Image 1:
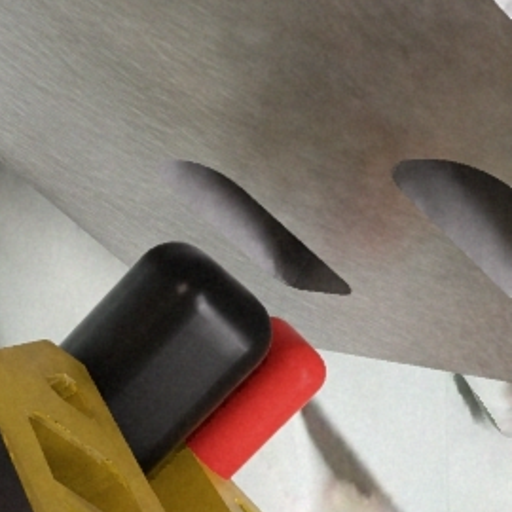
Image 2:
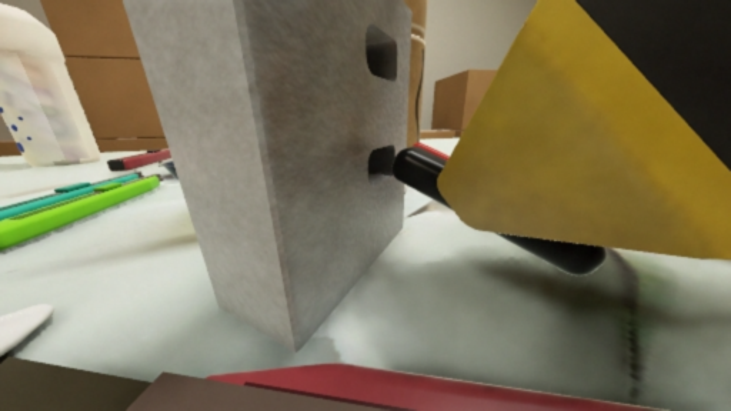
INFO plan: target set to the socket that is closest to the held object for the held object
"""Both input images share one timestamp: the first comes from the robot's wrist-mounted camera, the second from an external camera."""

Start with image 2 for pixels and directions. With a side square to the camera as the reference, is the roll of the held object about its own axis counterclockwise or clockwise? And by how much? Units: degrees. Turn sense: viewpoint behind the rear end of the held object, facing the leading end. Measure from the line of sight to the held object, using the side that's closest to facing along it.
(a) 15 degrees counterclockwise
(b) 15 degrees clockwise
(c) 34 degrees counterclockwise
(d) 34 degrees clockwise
a
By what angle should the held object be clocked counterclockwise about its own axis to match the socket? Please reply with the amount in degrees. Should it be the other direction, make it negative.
+1
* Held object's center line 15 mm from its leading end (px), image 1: (140, 416)
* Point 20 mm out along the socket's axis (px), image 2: (447, 169)
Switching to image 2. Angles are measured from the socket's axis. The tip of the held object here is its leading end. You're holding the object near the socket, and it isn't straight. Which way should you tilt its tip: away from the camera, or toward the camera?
away
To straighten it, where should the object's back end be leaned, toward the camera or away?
It should be leaned toward the camera.
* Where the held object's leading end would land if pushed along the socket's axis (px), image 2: (386, 155)
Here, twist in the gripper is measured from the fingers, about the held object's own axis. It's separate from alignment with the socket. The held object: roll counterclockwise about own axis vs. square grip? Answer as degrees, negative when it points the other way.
+5
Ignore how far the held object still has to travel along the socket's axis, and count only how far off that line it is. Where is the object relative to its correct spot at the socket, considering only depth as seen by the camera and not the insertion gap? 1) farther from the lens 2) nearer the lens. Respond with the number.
1
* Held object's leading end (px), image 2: (402, 156)
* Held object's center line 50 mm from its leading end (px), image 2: (570, 243)
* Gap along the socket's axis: 5 mm
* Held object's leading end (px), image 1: (256, 297)
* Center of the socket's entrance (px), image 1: (250, 228)
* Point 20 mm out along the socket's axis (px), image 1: (137, 413)
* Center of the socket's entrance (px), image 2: (382, 164)
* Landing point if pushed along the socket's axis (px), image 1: (287, 247)
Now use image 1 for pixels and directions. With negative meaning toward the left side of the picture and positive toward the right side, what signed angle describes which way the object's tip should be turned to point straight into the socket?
-13°
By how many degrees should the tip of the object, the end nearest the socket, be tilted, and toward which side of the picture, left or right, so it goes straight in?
13° to the left
